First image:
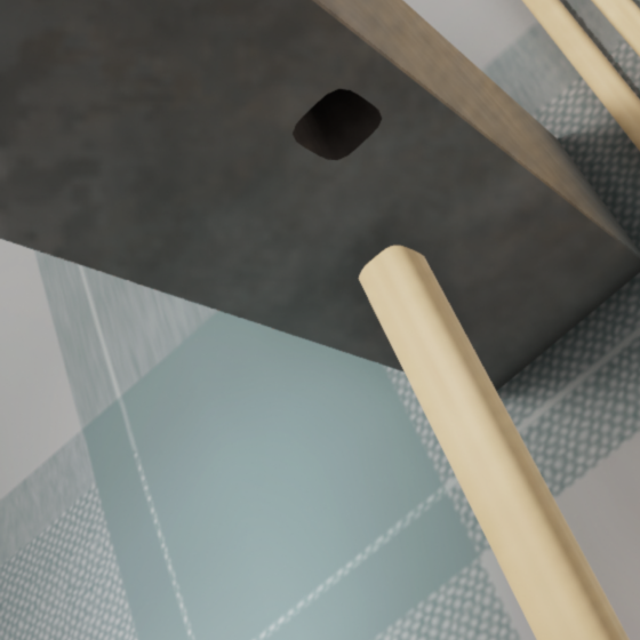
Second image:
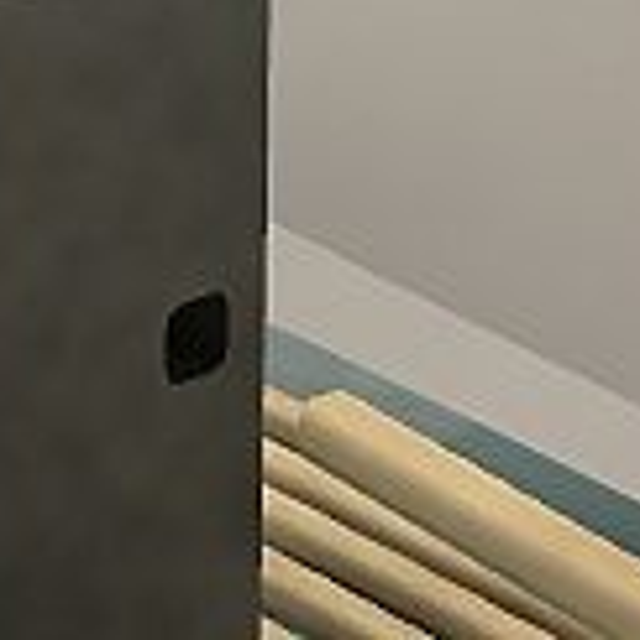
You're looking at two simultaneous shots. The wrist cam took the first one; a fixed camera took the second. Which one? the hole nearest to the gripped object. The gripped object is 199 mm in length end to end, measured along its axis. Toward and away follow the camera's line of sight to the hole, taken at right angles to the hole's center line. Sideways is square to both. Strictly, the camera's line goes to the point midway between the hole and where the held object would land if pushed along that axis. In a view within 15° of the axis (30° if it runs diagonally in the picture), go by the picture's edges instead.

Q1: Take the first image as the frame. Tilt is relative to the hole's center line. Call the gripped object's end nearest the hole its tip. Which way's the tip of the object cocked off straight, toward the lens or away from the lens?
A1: Toward

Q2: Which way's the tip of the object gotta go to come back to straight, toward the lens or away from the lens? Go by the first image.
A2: Away

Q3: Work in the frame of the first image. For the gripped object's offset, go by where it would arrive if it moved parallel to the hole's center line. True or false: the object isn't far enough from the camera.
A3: False

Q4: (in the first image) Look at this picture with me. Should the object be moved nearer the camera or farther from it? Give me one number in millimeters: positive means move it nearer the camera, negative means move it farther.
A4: +2 mm

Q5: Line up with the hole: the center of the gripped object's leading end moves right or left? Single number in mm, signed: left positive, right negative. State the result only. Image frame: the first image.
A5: -2

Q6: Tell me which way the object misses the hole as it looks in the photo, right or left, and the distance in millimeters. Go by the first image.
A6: Left, 2 millimeters

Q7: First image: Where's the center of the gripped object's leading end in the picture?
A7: (390, 264)

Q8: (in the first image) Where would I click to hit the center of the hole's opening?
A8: (338, 125)

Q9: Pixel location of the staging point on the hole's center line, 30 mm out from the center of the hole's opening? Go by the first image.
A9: (460, 345)

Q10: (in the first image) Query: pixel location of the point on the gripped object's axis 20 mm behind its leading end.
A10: (480, 440)

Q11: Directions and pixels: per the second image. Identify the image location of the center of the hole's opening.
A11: (197, 338)

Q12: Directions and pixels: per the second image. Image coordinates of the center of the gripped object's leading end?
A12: (318, 421)

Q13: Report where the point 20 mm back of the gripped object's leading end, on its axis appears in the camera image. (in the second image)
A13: (493, 524)

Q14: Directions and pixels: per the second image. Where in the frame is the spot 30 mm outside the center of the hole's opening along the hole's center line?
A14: (449, 457)

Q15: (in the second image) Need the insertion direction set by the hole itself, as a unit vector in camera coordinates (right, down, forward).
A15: [-0.62, -0.18, 0.76]

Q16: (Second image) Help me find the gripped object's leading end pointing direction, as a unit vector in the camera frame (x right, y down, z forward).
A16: [-0.59, -0.24, 0.77]

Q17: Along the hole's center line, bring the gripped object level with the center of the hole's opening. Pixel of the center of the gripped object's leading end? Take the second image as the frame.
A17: (176, 353)

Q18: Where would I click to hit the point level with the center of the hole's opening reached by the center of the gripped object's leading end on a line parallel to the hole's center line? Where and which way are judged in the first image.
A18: (325, 144)

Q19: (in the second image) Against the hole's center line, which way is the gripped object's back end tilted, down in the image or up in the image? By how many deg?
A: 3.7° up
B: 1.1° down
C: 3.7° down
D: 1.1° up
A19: C

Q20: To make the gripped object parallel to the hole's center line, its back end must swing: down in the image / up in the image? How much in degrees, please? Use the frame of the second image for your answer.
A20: 3.7° up

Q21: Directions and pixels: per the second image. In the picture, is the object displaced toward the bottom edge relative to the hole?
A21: Yes

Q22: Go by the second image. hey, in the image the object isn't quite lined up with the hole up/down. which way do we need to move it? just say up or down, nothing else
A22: up
